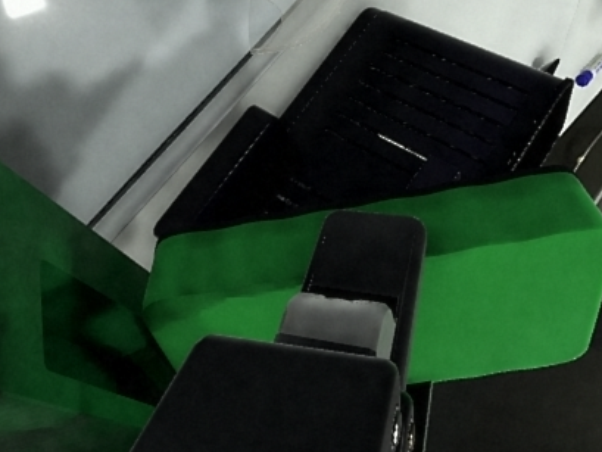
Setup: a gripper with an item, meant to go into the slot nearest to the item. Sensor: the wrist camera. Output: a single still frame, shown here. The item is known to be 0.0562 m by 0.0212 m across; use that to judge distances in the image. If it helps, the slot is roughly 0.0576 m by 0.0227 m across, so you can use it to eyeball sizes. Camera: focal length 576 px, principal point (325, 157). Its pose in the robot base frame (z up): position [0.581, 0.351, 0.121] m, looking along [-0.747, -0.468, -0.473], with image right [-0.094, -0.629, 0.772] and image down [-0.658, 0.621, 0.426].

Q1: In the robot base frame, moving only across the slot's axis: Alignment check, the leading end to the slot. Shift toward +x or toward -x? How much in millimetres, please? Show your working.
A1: Move toward the bottom of the picture ≈ -1.9 mm, along [-0.51, 0.39, 0.77]
Move away from the viewer ≈ -19.4 mm, along [-0.84, -0.41, -0.35]
x: -1.9 × -0.51 + -19.4 × -0.84 = 17.3 mm
Answer: +x, 17.3 mm
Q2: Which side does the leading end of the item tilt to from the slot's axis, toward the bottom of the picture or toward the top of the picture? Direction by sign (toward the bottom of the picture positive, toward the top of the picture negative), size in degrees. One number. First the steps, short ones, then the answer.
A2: Leading end at (177, 332)
50 mm back along its center line: (372, 300)
If it were straight, that would be at (357, 252)
The difference has a component of 49.7 px toward the bottom of the picture
At about 4.05 px/mm, that's 49.7 / 4.05 = 12.3 mm
Its tail end leans asin(12.3 / 50) = 14° that way, so its leading end points toward the top of the picture
Answer: -14
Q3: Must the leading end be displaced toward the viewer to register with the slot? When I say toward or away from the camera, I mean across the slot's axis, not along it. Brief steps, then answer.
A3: Leading end at (177, 332), slot at (123, 347)
Gap along the axis ≈ 5.9 mm
Pushed straight in, it lands at (156, 341)
Its miss has a component of 33.8 px away from the viewer
Scale that way ≈ 1.74 px/mm
Offset = 33.8 / 1.74 = 19.4 mm
Answer: yes
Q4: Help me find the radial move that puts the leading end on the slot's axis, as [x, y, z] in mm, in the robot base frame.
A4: [17.3, 7.2, 5.4]
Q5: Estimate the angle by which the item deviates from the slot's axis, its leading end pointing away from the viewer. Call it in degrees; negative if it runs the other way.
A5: 0
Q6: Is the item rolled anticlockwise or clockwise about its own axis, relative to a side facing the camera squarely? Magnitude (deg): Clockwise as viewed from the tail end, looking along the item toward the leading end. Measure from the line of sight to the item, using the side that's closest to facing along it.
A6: clockwise, 34 degrees
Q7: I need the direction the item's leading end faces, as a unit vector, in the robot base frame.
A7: [-0.05, 0.70, -0.71]
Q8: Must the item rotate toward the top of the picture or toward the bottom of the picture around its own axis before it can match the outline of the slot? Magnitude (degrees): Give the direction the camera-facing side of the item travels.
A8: down, 15 degrees
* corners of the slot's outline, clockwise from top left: (37, 255), (171, 334), (188, 418), (45, 369)
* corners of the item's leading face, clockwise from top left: (148, 238), (209, 345), (203, 416), (134, 313)
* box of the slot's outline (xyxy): [37, 255, 188, 418]
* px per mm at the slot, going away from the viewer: 2.0
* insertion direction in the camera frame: [-0.91, 0.40, 0.00]
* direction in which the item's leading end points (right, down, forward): [-0.98, 0.17, 0.04]
